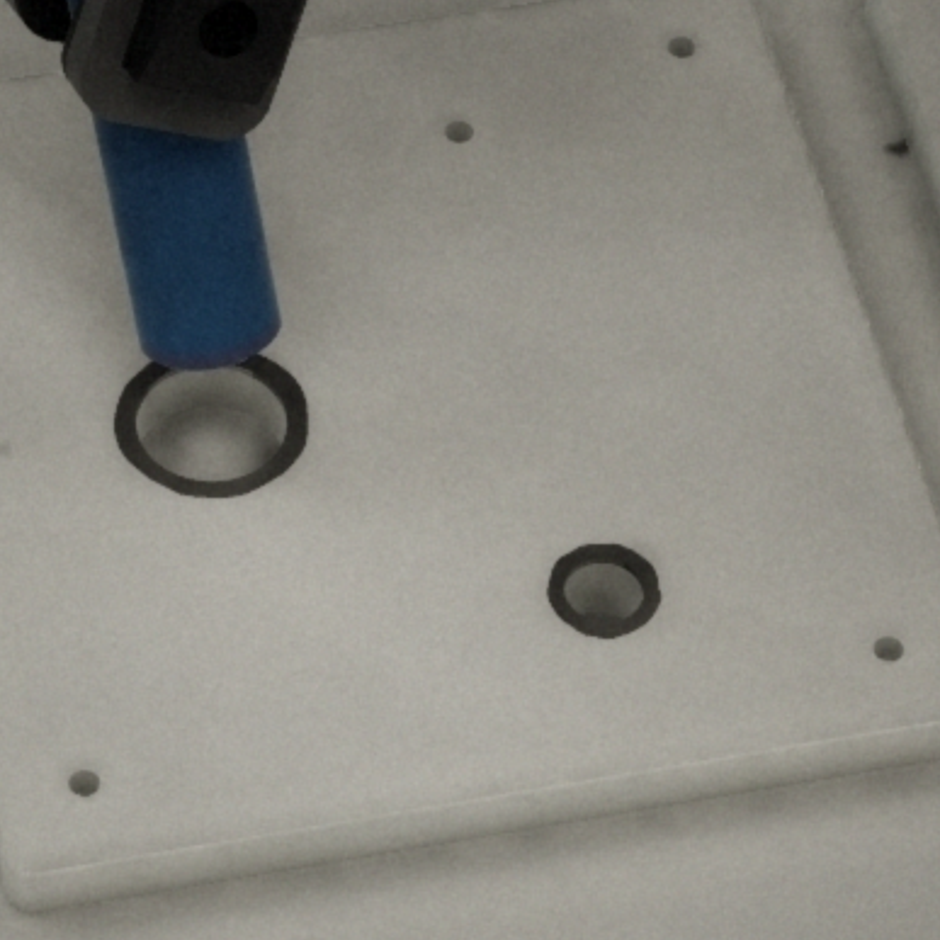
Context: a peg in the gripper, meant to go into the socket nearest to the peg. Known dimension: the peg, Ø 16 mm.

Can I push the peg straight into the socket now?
No. Swing the peg's top 11 degrees right and 20 degrees to the near side, pivoting on its leading end. Then slide it straight in.
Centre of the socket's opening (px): (211, 421)
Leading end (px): (211, 335)
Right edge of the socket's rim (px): (287, 422)
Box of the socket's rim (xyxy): [136, 361, 287, 480]
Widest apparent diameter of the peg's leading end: 144 px
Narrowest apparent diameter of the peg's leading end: 73 px
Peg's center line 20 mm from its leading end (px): (180, 179)
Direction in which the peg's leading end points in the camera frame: [0.15, 0.83, 0.54]
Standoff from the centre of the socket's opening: 15.7 mm
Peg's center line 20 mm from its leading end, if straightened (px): (213, 218)
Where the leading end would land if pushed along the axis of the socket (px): (209, 422)
